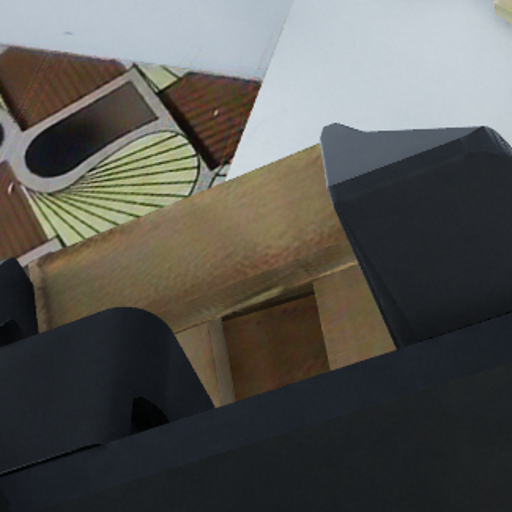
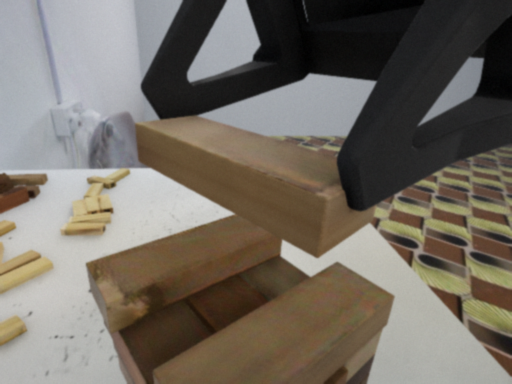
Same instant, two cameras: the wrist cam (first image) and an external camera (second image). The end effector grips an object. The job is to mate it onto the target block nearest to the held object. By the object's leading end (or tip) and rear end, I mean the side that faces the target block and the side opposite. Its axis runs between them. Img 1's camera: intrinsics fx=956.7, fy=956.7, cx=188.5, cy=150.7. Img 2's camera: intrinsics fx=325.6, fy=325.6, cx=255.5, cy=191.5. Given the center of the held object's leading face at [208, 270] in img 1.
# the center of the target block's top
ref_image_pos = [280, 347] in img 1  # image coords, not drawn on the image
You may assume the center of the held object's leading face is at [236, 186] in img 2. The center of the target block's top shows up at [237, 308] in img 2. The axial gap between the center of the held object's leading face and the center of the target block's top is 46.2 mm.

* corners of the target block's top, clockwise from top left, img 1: [221, 319], [323, 290], [344, 377], [236, 405]
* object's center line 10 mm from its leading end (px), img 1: [190, 251]
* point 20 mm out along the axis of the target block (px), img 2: [238, 259]
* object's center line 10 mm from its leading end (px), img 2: [237, 151]
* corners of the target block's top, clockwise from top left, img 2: [187, 299], [239, 274], [289, 316], [234, 353]
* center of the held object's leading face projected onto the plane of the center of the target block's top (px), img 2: [233, 313]
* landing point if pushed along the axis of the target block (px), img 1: [273, 339]

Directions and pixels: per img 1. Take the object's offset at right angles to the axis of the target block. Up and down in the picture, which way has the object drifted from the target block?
Up

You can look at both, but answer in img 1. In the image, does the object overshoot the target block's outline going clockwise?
No.

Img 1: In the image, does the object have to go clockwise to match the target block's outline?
Yes.

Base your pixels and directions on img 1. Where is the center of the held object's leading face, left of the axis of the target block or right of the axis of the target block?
left
